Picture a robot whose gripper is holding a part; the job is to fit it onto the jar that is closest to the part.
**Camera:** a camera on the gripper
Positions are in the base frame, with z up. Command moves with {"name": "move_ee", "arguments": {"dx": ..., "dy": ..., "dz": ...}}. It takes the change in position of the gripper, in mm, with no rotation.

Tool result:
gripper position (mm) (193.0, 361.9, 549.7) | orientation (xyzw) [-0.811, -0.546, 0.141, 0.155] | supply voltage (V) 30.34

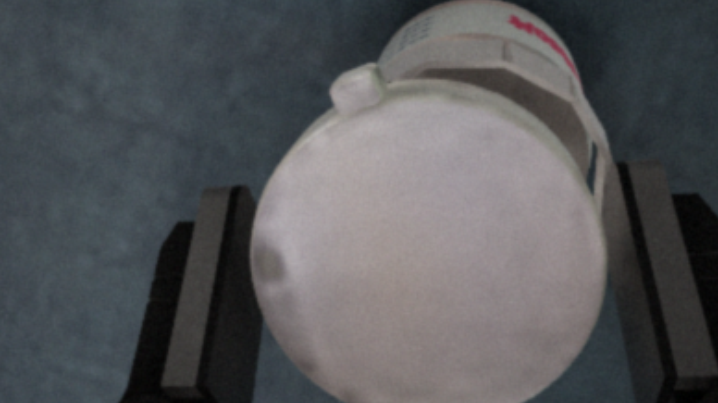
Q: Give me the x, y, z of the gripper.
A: (193.0, 361.9, 549.7)
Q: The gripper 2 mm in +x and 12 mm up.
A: {"name": "move_ee", "arguments": {"dx": 2.0, "dy": 0.0, "dz": 12.0}}
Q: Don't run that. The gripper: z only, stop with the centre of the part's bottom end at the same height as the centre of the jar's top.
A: {"name": "move_ee", "arguments": {"dx": 0.0, "dy": 0.0, "dz": -17.3}}
